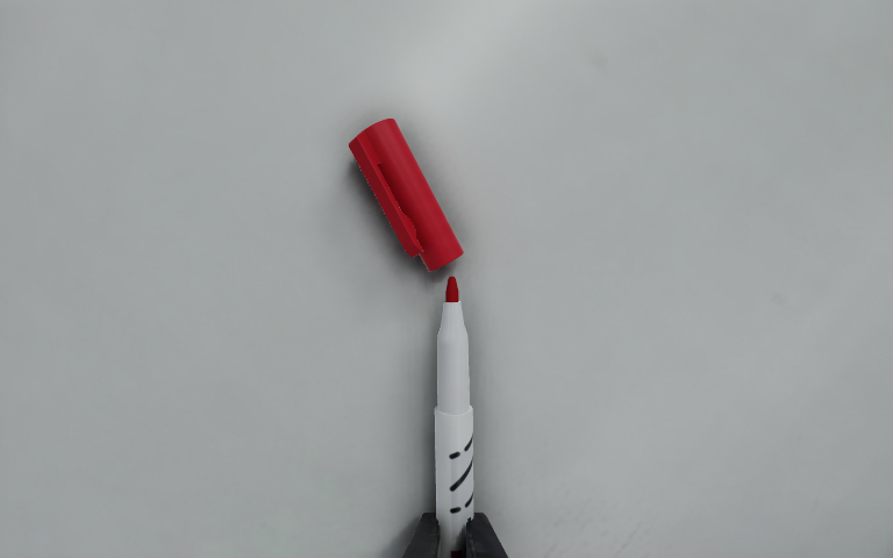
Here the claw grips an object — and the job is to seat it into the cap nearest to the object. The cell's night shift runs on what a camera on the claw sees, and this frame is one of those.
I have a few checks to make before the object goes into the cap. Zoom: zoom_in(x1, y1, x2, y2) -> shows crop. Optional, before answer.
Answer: zoom_in(400, 230, 550, 380)
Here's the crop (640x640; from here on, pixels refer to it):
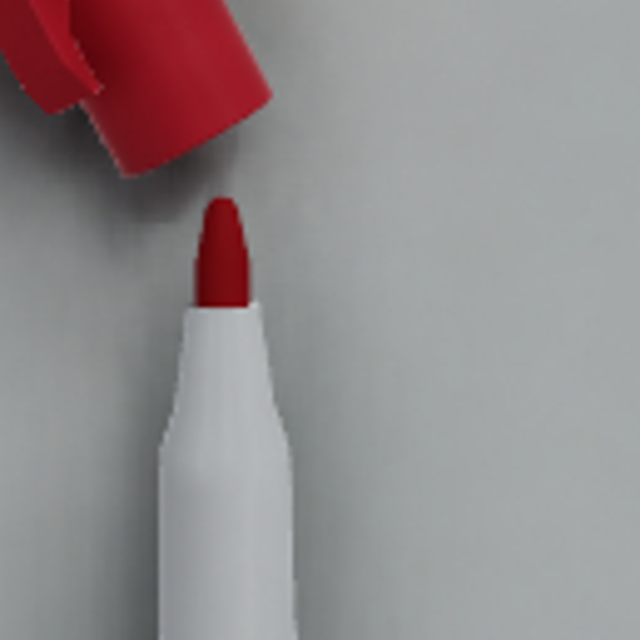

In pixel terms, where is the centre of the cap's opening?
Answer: [200, 137]

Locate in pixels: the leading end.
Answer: [221, 195]

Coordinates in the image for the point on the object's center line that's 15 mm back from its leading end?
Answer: [224, 439]

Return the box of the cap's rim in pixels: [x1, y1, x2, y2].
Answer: [135, 102, 264, 173]

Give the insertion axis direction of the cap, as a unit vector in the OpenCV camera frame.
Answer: [-0.48, -0.87, -0.10]

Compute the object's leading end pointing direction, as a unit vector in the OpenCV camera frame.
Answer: [-0.01, -0.99, -0.10]

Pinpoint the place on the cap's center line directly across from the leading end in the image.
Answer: [224, 181]

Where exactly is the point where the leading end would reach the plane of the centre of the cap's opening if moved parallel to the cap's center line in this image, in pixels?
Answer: [196, 149]
